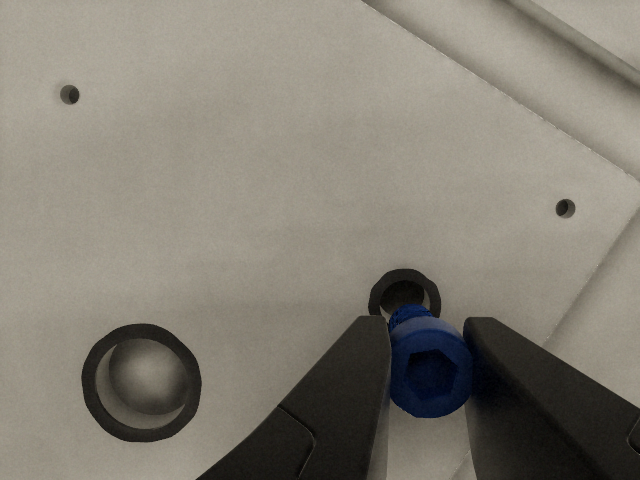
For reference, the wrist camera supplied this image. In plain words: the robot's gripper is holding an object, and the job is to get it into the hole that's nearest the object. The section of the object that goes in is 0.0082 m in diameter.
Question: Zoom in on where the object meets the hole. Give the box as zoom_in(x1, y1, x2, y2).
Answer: zoom_in(340, 230, 480, 370)
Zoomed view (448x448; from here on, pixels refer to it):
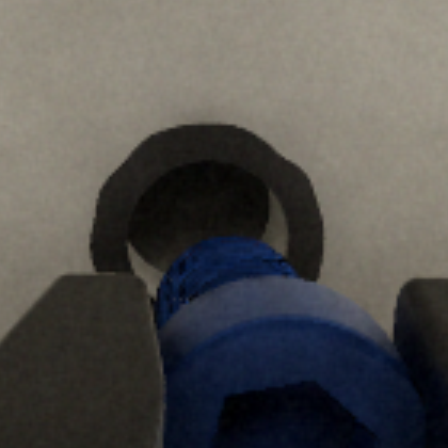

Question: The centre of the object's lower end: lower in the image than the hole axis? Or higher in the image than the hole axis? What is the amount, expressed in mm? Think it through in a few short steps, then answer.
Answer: Leading end at [228, 306], hole at [207, 240]
Gap along the axis ≈ 1.0 mm
Pushed straight in, it lands at [227, 302]
Its miss has a component of 61.7 px toward the bottom of the picture
Scale that way ≈ 17.89 px/mm
Offset = 61.7 / 17.89 = 3.4 mm
Final answer: 3.4 mm lower

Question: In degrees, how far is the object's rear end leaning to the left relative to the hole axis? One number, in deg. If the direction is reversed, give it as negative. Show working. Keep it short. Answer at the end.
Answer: Leading end at [228, 306]
20 mm back along its center line: [267, 406]
If it were straight, that would be at [266, 406]
The difference has a component of 0.8 px to the right
At about 21.73 px/mm, that's 0.8 / 21.73 = 0.0 mm
Its rear end leans asin(0.0 / 20) = 0° that way
Final answer: 0

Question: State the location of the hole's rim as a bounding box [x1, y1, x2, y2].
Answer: [126, 160, 287, 318]

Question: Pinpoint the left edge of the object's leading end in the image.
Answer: [153, 305]

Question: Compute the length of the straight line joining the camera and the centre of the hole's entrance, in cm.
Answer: 13.2 cm

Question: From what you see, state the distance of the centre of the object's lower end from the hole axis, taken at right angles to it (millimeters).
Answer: 3.6
